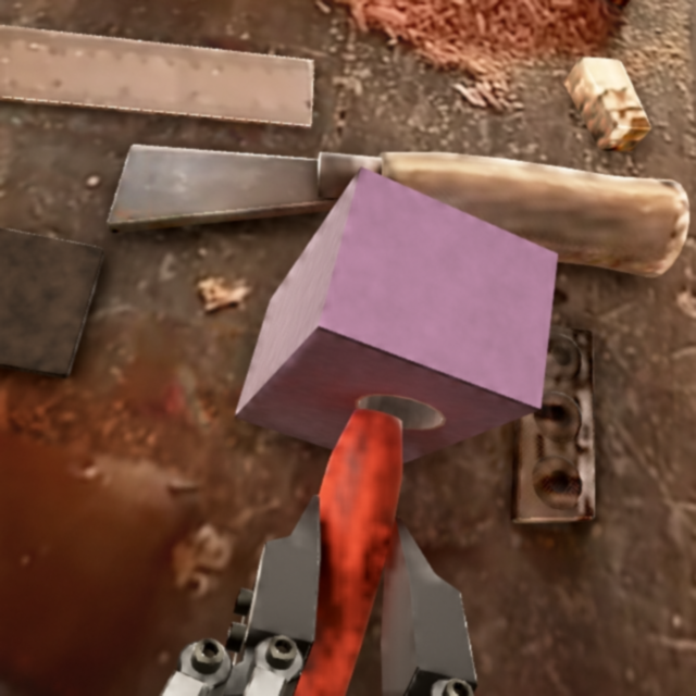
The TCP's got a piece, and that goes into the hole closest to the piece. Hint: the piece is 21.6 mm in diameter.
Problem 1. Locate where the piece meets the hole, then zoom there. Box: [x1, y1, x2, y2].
[260, 326, 630, 696]
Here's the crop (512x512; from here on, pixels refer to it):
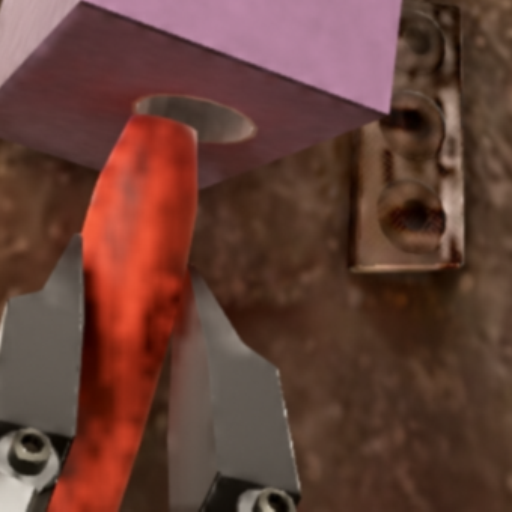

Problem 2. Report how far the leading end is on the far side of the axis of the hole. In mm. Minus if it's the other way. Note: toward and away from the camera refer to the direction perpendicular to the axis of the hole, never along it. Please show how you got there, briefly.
Leading end at (163, 125), hole at (193, 120)
Gap along the axis ≈ 2.8 mm
Pushed straight in, it lands at (166, 112)
Its miss has a component of 1.5 px towards the camera
Scale that way ≈ 1.64 px/mm
Offset = 1.5 / 1.64 = 0.9 mm
Answer: -0.9

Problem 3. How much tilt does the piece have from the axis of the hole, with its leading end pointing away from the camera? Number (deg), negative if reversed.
-6

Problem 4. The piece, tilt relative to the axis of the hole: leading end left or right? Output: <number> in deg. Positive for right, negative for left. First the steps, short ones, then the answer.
Leading end at (163, 125)
50 mm back along its center line: (104, 377)
If it were straight, that would be at (109, 378)
The difference has a component of 5.8 px left
At about 5.38 px/mm, that's 5.8 / 5.38 = 1.1 mm
Its back end leans asin(1.1 / 50) = 1° that way, so its leading end points right
Answer: 1

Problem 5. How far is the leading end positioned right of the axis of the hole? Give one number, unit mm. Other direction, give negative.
-5.8

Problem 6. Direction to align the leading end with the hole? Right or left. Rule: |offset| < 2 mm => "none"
Right

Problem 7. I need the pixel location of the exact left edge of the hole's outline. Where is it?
(135, 107)

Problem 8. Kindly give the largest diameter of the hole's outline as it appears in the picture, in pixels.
118 px

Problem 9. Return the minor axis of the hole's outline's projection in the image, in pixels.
40 px

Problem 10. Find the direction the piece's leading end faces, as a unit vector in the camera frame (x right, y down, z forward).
[0.24, -0.92, 0.30]
